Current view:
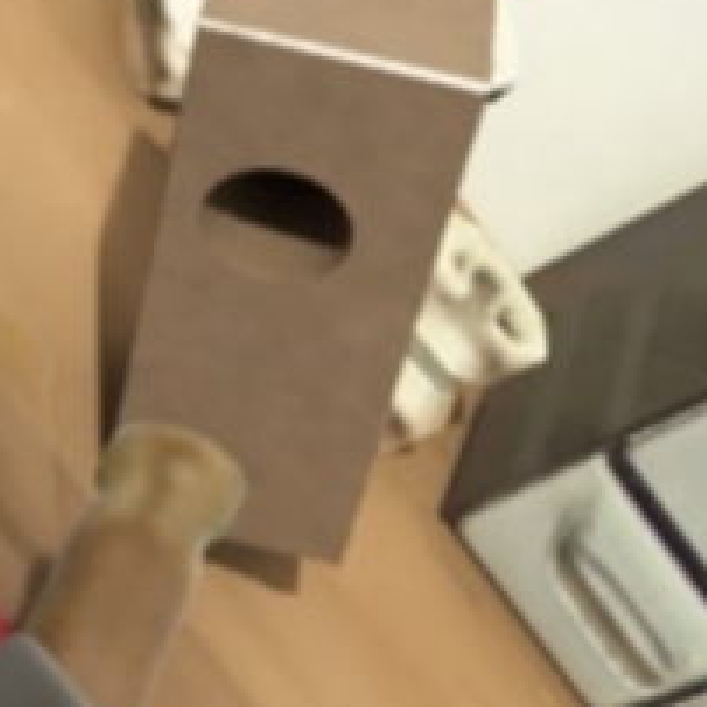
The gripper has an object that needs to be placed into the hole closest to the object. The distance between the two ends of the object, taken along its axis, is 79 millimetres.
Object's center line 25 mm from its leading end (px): x=98, y=653
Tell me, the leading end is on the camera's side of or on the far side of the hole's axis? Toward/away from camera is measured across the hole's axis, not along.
Camera's side
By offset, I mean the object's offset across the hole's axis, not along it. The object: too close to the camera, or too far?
Too close
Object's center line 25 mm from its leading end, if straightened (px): x=134, y=651
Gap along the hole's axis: 50.9 mm
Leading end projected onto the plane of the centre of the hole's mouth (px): x=248, y=176
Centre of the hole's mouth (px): x=275, y=226
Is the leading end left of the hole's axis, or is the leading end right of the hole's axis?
Left
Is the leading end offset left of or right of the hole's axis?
Left
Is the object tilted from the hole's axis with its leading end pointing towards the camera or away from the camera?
Towards
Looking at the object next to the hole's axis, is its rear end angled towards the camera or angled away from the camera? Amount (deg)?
Away, 4.3 degrees
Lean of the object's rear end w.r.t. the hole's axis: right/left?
Left
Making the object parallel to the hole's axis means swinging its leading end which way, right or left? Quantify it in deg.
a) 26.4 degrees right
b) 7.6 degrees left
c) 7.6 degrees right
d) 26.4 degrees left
b
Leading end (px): x=179, y=462
